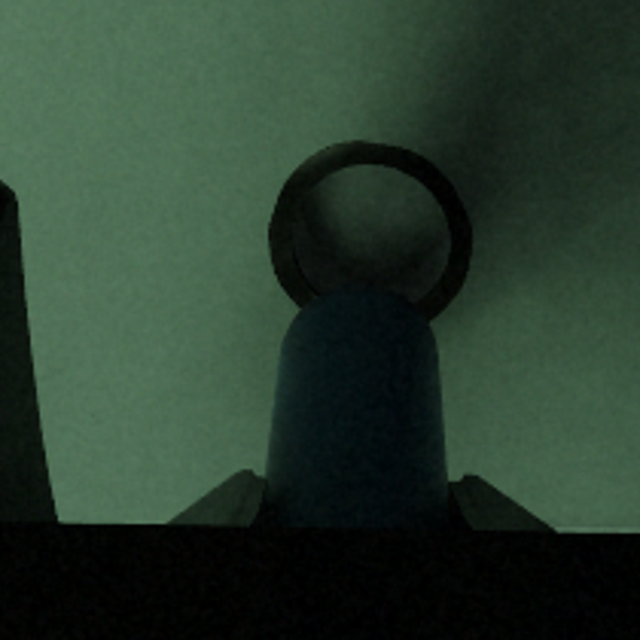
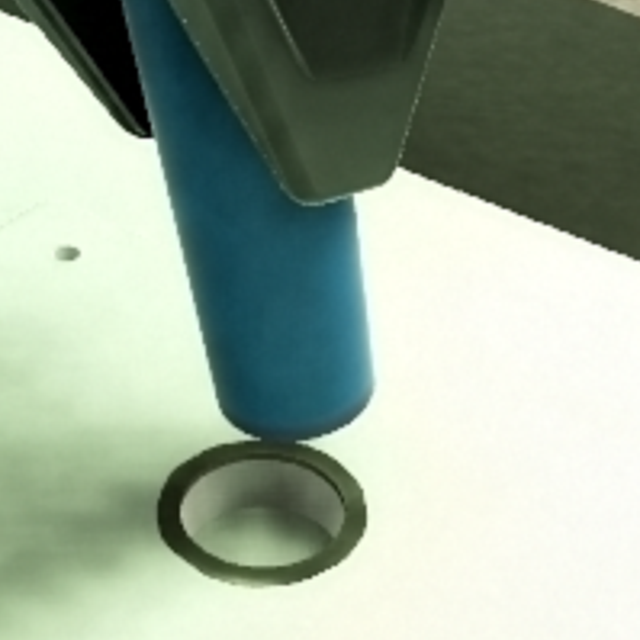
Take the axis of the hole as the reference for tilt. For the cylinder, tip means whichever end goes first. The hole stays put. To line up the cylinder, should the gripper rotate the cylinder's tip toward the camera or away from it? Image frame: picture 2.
Rotate the tip 3° toward the camera.
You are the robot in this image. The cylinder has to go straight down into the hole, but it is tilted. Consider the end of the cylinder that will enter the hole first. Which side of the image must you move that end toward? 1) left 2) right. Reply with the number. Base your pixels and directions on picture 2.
1
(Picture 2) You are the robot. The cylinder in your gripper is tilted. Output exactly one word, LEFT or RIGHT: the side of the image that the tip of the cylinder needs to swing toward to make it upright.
LEFT
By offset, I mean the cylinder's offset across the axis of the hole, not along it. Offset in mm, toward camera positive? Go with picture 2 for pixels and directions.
-4 mm
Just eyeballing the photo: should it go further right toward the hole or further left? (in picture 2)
It should go further left.
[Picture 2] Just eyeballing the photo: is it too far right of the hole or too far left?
It's too far right.
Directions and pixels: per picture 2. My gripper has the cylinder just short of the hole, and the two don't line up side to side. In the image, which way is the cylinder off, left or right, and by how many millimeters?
Right, 3 mm
